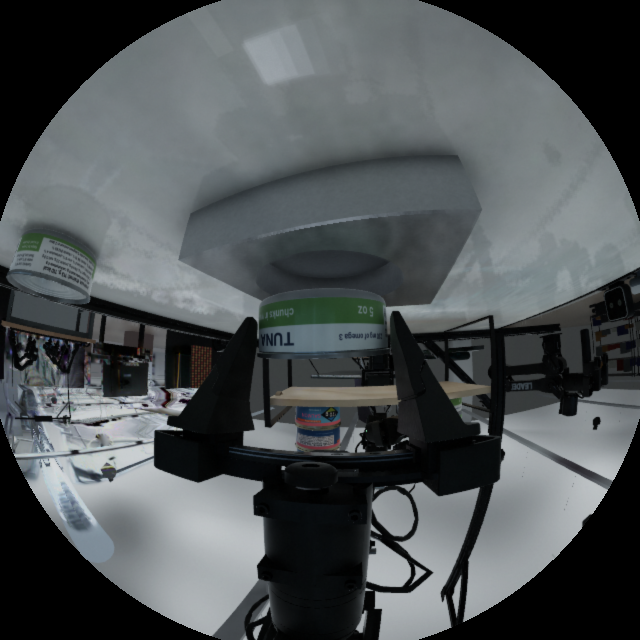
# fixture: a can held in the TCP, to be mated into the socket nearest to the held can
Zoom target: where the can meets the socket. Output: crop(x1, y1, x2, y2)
crop(240, 160, 500, 420)
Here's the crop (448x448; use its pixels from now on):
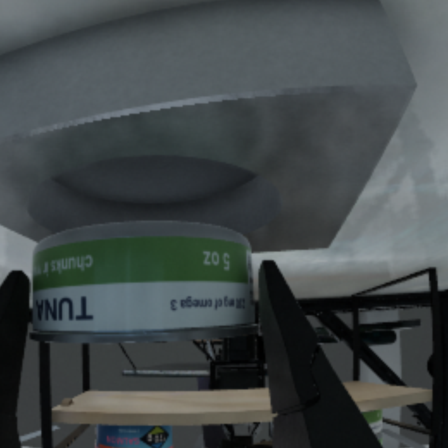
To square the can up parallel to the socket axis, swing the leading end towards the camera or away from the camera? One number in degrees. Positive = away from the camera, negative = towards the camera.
+5
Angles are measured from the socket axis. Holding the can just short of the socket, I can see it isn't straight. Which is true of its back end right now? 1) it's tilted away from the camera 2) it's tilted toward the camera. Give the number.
1
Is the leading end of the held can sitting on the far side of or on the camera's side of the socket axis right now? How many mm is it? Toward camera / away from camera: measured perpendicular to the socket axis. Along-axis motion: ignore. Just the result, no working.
far side, 21 mm
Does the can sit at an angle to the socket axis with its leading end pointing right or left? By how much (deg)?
left, 2°
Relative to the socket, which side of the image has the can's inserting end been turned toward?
Left
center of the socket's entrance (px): (154, 214)
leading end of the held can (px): (141, 244)
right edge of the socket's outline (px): (276, 216)
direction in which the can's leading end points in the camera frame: [-0.03, -0.99, 0.11]
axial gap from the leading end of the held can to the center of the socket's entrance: 5 mm
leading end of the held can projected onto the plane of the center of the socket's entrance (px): (141, 233)
